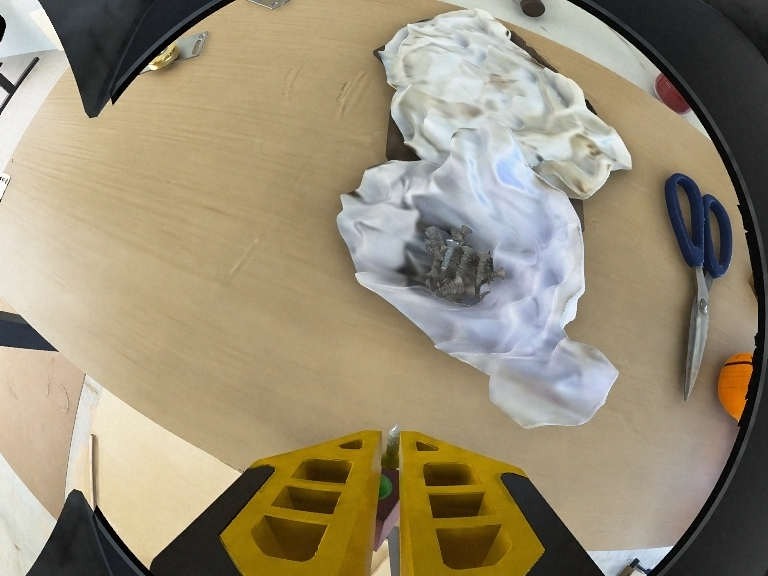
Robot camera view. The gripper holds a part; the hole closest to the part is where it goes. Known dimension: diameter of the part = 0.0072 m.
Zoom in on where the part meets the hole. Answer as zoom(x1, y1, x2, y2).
zoom(320, 370, 490, 540)
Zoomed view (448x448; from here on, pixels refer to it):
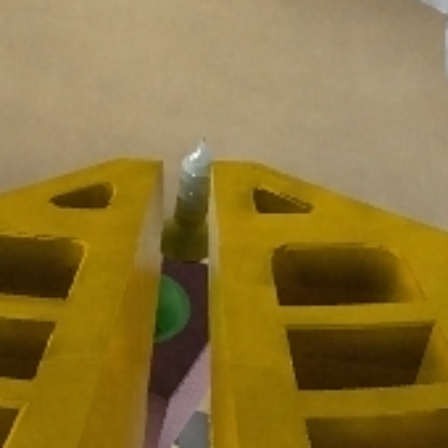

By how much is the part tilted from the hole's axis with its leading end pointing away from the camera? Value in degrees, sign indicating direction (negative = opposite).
+1

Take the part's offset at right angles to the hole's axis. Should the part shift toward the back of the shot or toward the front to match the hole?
Toward the back

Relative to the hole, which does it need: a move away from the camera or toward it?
away

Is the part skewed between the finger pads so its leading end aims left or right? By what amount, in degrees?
left, 7°

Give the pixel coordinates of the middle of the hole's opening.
[139, 304]

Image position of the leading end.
[184, 244]

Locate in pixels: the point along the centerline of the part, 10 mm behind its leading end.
[196, 182]

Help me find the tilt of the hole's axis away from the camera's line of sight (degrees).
39°

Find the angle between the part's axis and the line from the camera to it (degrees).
43°

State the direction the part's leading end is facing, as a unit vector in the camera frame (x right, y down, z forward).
[-0.11, 0.94, 0.32]

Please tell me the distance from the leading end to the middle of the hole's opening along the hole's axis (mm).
16.0 mm

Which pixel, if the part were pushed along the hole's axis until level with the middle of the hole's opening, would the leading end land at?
[166, 327]

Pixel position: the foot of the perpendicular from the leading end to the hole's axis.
[155, 219]

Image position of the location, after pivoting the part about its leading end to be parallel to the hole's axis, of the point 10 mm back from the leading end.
[197, 181]
